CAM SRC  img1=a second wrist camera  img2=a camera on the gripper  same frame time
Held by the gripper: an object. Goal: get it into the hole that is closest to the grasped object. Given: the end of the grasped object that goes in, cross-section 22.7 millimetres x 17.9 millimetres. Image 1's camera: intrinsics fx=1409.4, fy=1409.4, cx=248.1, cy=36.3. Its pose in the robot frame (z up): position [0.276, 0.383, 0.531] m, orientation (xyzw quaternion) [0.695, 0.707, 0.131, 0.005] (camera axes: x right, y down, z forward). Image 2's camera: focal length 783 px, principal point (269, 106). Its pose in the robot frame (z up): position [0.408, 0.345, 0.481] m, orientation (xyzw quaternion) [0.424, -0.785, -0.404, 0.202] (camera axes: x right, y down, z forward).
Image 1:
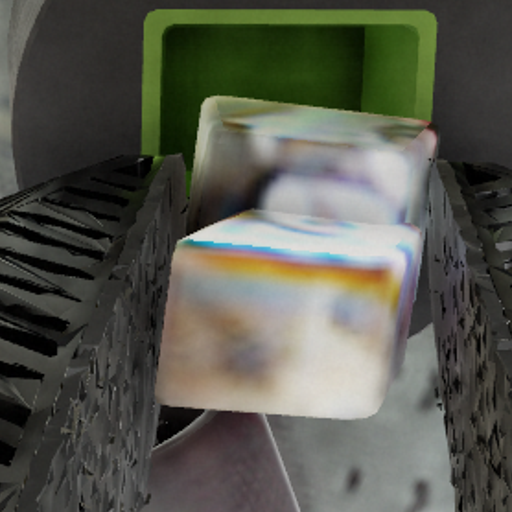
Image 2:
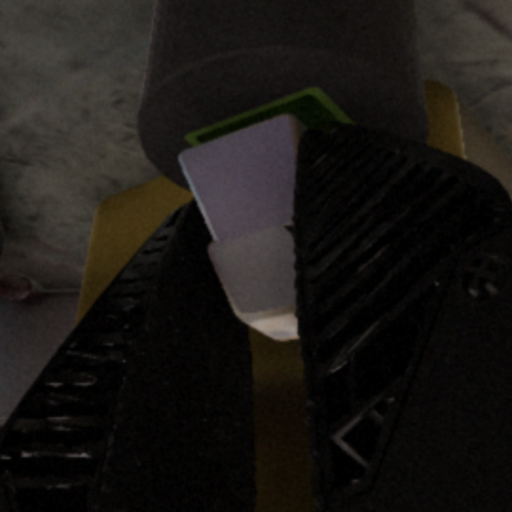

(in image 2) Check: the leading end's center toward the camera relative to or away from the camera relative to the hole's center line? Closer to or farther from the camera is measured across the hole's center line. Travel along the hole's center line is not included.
toward
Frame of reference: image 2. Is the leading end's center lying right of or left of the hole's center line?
left
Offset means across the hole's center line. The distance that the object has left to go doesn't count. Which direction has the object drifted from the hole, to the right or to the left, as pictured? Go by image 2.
It has drifted to the left.
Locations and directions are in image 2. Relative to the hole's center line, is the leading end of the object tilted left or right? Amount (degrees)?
7 degrees left
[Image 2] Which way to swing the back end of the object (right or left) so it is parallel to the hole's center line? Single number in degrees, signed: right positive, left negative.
-7
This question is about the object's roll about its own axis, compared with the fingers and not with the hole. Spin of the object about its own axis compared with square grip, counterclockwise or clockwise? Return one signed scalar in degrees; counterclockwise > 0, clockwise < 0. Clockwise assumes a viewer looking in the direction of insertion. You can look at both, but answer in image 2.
-7
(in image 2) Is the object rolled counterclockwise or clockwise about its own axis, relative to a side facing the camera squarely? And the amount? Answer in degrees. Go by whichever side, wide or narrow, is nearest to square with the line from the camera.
25 degrees counterclockwise
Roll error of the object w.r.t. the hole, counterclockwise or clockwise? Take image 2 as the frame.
clockwise
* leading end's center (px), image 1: (308, 199)
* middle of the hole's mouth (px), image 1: (289, 127)
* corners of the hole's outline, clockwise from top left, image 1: (162, 23), (420, 24), (408, 224), (157, 230)
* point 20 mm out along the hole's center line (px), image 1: (338, 188)
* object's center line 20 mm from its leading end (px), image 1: (341, 256)
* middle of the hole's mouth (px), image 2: (281, 143)
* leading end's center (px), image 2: (258, 153)
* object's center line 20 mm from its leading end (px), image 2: (268, 259)
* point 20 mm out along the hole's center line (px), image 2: (279, 243)
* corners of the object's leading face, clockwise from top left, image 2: (176, 150), (292, 107), (336, 155), (228, 192)
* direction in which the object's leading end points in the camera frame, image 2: [-0.09, -0.81, 0.58]
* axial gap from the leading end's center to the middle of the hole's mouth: 4.8 mm
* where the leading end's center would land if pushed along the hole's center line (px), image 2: (259, 130)
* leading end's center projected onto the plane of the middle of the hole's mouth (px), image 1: (297, 184)
